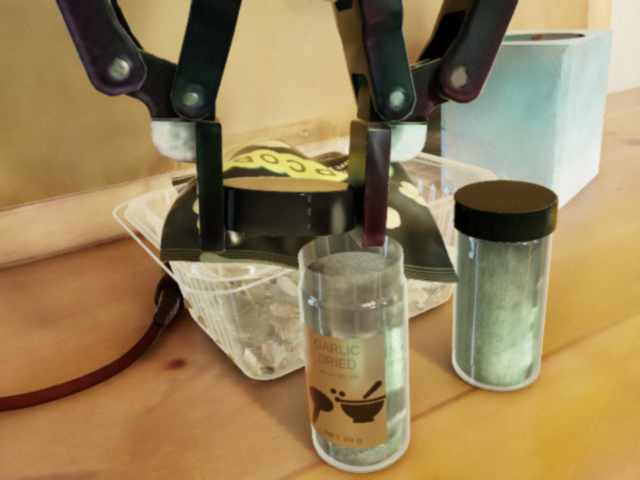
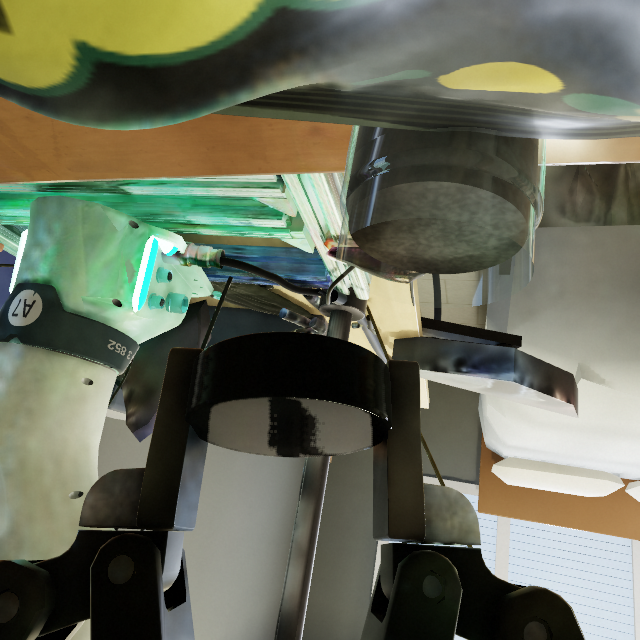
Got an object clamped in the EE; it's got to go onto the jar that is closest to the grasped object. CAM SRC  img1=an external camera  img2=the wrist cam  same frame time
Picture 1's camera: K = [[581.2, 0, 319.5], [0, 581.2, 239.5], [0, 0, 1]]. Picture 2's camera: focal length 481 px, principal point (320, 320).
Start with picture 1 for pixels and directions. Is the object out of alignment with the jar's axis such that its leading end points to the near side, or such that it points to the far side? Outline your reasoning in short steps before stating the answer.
Leading end at (286, 223)
10 mm back along its center line: (286, 192)
If it were straight, that would be at (283, 194)
The difference has a component of 2.2 px to the far side
At about 1.04 px/mm, that's 2.2 / 1.04 = 2.1 mm
Its rear end leans asin(2.1 / 10) = 12° that way, so its leading end points to the near side
Answer: Near side
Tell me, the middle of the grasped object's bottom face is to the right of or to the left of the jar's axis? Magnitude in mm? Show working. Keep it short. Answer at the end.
Leading end at (286, 223), jar at (351, 272)
Gap along the axis ≈ 31.2 mm
Pushed straight on, it lands at (294, 307)
Its miss has a component of 59.1 px left
Scale that way ≈ 2.76 px/mm
Offset = 59.1 / 2.76 = 21.4 mm
Answer: Left, 21.4 mm
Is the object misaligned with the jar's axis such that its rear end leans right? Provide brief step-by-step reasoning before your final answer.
Leading end at (286, 223)
10 mm back along its center line: (286, 192)
If it were straight, that would be at (283, 194)
The difference has a component of 3.7 px right
At about 3.16 px/mm, that's 3.7 / 3.16 = 1.2 mm
Its rear end leans asin(1.2 / 10) = 7° that way, so its leading end points left
Answer: Yes
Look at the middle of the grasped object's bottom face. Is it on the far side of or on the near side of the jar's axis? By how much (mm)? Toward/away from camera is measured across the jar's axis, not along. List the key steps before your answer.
Picture 1: leading end at (286, 223), jar at (351, 272)
Picture 2: leading end at (292, 377), jar at (433, 235)
Let g be the gap along the axis, d the offset away from picture 1's camera, and s the offset to the right in picture 1
s ≈ -21.4 mm
In picture 1 it looks 16.7 mm out along the axis: 0.89 g + 0.45 d + 0.02 s = 16.7
In picture 2 it looks 34.2 mm out along the axis: 0.86 g - 0.48 d + 0.18 s = 34.2
Solving: g = 31.1 mm, d = -23.5 mm
Answer: Near side, 23.5 mm
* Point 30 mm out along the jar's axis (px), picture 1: (347, 197)
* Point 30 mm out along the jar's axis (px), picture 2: (418, 372)
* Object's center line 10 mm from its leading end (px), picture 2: (290, 419)
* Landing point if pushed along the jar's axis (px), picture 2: (316, 257)
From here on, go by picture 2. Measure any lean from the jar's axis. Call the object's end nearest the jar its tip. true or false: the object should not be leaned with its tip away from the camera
true
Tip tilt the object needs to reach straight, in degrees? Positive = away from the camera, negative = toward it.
-10°
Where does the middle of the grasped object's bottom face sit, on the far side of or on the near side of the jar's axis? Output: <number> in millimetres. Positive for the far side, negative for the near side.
18.3
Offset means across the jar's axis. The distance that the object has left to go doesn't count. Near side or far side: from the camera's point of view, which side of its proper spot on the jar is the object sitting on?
Far side
